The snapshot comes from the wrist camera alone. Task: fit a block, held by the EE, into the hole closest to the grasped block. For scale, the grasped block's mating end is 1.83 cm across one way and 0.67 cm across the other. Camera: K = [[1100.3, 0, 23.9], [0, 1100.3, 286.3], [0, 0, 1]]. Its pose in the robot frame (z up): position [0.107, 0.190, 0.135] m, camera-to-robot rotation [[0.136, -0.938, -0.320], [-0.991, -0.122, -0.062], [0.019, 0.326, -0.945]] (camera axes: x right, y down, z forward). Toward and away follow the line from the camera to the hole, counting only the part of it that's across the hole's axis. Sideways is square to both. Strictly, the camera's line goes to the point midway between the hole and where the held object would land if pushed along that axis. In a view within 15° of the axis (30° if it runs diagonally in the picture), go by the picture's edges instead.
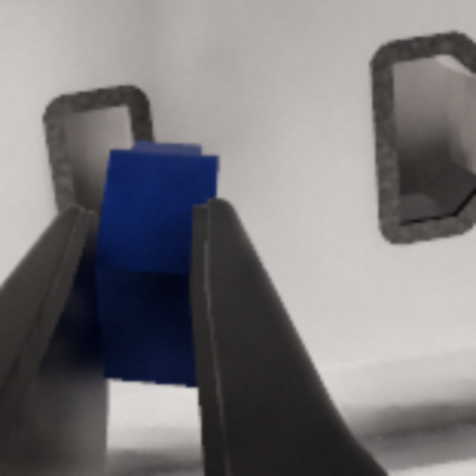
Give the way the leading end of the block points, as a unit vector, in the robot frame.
[0.05, -0.17, -0.98]

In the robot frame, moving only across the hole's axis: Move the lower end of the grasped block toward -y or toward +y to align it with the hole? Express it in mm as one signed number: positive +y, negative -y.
+4.4

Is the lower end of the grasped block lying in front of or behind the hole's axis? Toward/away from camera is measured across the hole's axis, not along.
behind

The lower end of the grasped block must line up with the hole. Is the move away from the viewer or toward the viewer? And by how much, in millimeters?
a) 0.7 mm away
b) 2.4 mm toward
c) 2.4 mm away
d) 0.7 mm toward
b

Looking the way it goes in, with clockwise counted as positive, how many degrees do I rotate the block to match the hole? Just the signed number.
-11

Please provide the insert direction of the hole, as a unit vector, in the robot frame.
[0.00, 0.00, -1.00]

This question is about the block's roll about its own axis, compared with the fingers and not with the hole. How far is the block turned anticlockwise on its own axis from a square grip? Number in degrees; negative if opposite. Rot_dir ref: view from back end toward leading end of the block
-7
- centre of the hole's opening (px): (107, 194)
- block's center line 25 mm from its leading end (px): (147, 324)
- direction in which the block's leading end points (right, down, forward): [0.16, -0.35, 0.92]
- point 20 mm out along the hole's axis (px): (126, 247)
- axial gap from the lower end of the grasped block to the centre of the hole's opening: 12.5 mm
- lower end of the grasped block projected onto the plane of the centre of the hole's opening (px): (146, 200)
